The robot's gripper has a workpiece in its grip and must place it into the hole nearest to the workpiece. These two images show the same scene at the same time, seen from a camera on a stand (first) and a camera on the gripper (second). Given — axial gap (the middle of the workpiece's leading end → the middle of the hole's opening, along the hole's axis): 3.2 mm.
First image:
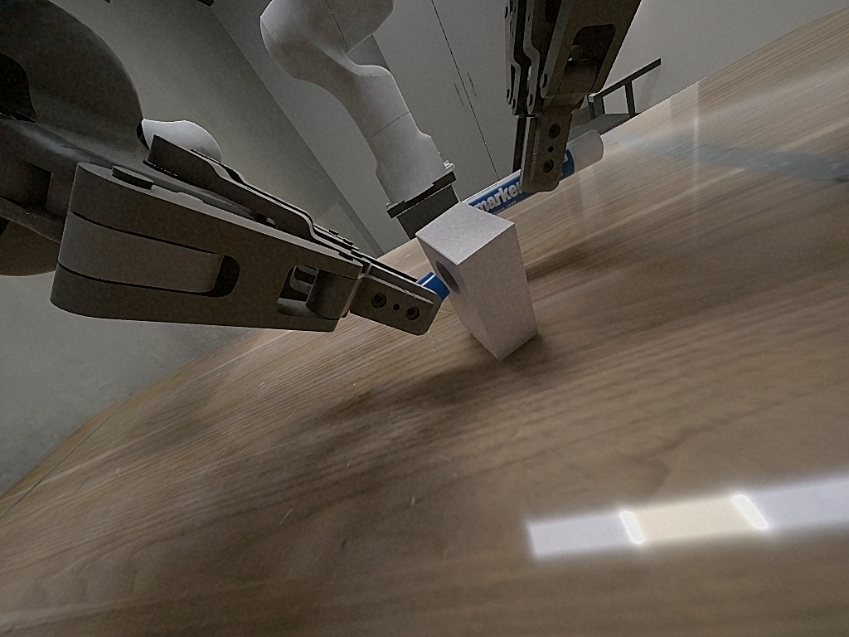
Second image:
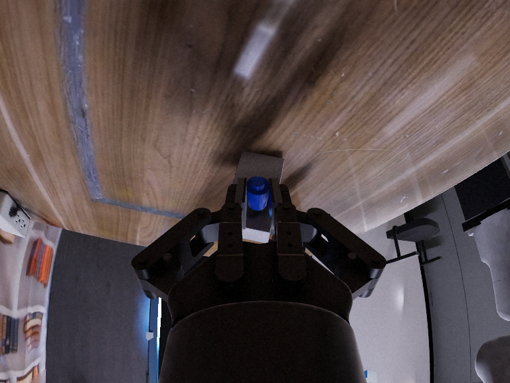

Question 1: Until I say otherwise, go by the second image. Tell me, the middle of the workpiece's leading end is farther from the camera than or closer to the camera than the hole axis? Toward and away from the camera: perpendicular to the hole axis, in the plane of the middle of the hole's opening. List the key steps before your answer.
The second image: leading end at (257, 202), hole at (251, 206)
The first image: leading end at (440, 282), hole at (447, 278)
Let g be the gap along the axis, d the offset away from the second image's camera, and s the offset to the right in the second image
s ≈ 5.0 mm
In the second image it looks 3.1 mm out along the axis: 0.43 g + 0.9 d - 0.02 s = 3.1
In the first image it looks 4.3 mm out along the axis: 0.98 g + 0.1 d + 0.18 s = 4.3
Solving: g = 3.3 mm, d = 2.0 mm
Final answer: farther

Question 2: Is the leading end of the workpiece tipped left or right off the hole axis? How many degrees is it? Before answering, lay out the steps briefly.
Leading end at (257, 202)
20 mm back along its center line: (257, 188)
If it were straight, that would be at (257, 191)
The difference has a component of 0.2 px left
At about 1.32 px/mm, that's 0.2 / 1.32 = 0.2 mm
Its tail end leans asin(0.2 / 20) = 1° that way, so its leading end points right
Final answer: right, 1 degree

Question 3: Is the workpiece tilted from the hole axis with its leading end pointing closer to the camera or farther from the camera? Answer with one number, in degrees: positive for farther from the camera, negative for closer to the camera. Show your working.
If it were straight, the workpiece would be seen about 26° from end-on
It's seen about 34° from end-on
Its tail end leans 34 - 26 = 8° farther from the camera, so its leading end points closer to the camera
Final answer: -8
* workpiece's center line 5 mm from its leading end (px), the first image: (433, 288)
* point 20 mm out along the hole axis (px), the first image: (415, 301)
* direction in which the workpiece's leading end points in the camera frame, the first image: [0.73, -0.68, -0.01]
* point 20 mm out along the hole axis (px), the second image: (251, 195)
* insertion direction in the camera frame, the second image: [-0.01, 0.48, 0.88]
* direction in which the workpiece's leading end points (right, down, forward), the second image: [-0.01, 0.59, 0.81]
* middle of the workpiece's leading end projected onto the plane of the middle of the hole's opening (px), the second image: (257, 204)
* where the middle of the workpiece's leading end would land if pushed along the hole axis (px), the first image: (445, 278)
